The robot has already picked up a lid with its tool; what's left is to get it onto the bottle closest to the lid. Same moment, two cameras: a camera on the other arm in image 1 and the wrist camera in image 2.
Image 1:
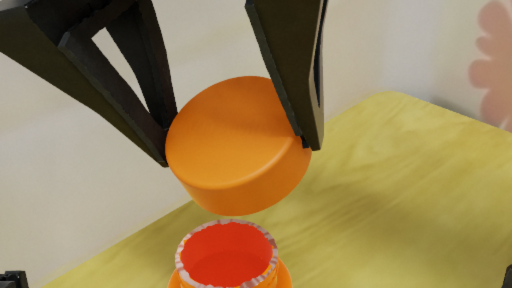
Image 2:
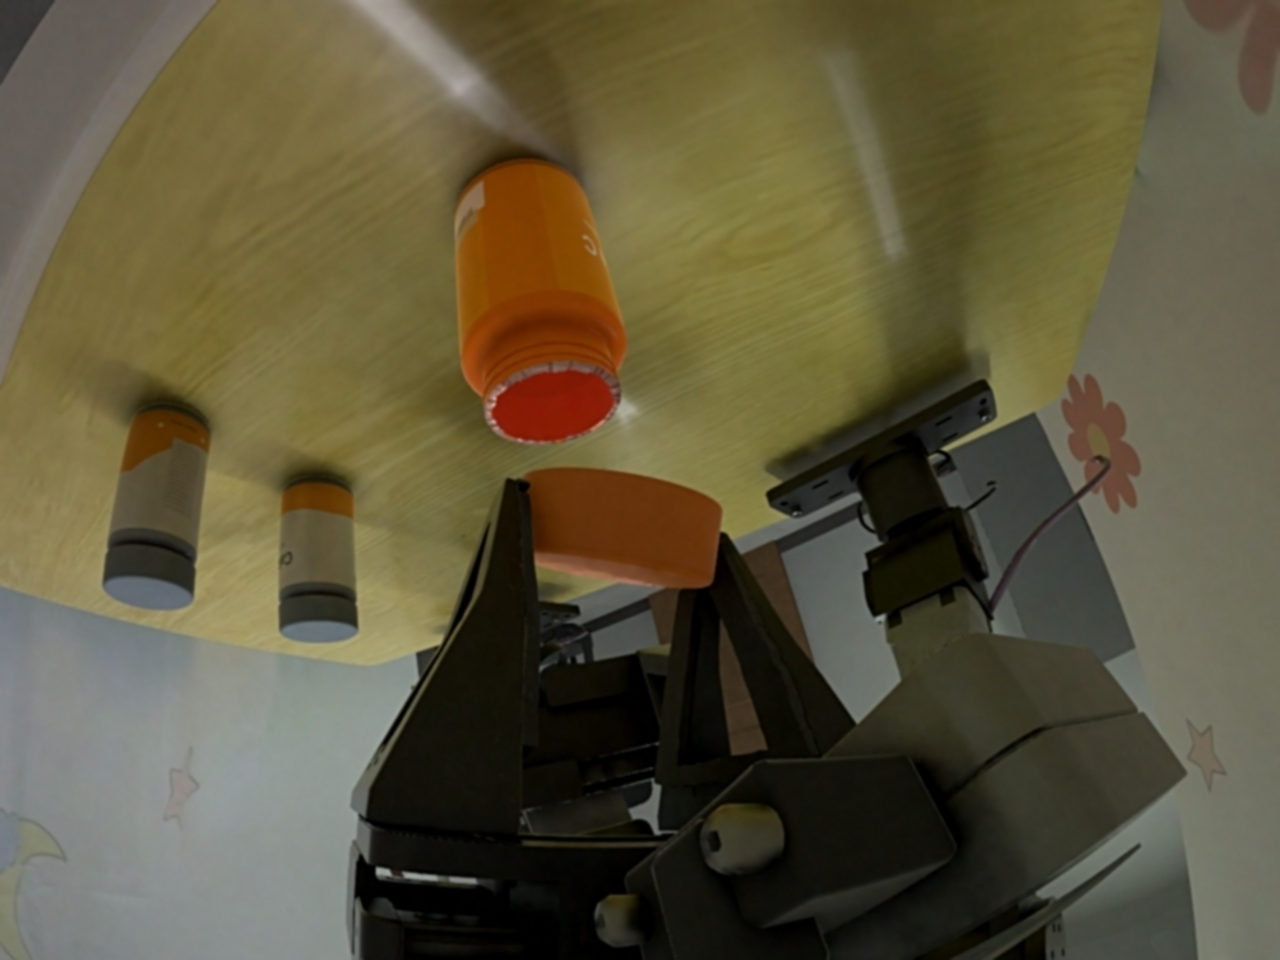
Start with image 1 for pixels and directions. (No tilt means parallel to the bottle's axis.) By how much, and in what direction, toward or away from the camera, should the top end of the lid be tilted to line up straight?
16.8° away from the camera
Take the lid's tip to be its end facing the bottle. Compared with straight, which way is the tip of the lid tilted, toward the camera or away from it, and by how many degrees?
Away from the camera, 16.8°
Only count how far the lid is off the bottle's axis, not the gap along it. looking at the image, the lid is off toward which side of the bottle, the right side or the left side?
the right side
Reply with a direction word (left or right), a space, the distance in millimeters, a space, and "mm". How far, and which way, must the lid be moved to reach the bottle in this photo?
left 10 mm
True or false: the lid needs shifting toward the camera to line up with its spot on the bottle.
True
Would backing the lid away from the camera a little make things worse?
Yes
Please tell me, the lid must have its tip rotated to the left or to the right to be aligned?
To the left.
